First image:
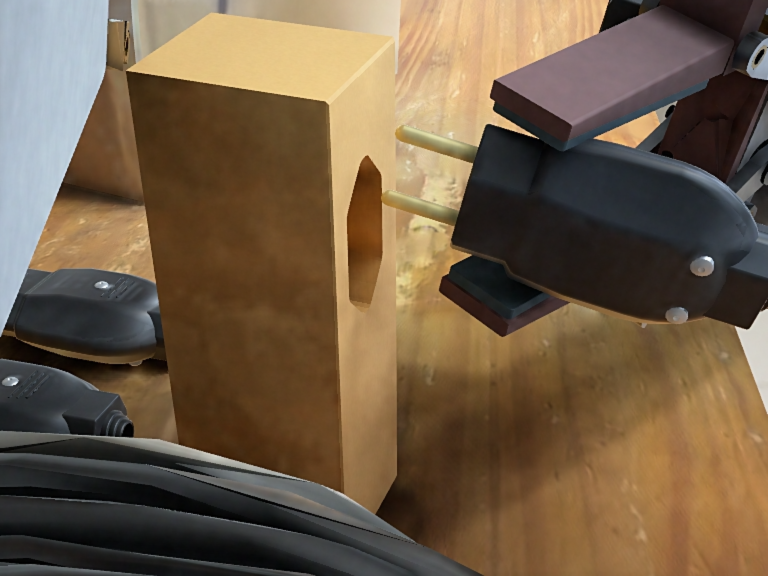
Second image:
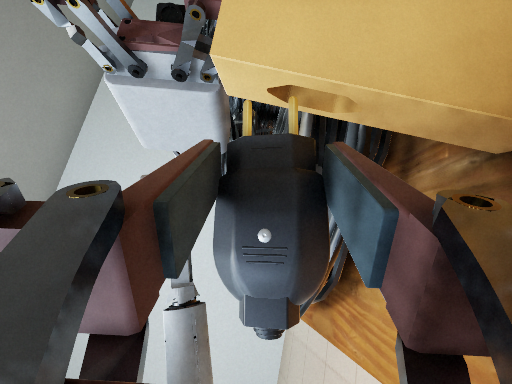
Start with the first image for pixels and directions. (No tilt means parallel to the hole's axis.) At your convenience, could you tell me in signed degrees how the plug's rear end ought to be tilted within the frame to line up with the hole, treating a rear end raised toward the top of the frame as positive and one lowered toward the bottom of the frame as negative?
+7°

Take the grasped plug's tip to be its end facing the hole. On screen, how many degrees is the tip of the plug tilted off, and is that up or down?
7°, up

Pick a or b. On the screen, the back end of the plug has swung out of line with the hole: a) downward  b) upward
a

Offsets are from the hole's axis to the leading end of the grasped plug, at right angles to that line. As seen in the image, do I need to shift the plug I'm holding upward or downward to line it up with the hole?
downward

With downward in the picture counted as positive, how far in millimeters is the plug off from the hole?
-17.4 mm

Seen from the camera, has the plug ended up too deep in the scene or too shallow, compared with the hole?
Too shallow

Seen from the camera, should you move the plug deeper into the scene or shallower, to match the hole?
Deeper

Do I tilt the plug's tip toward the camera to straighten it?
No.

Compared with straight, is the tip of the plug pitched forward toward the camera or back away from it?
The tip is pitched forward toward the camera.
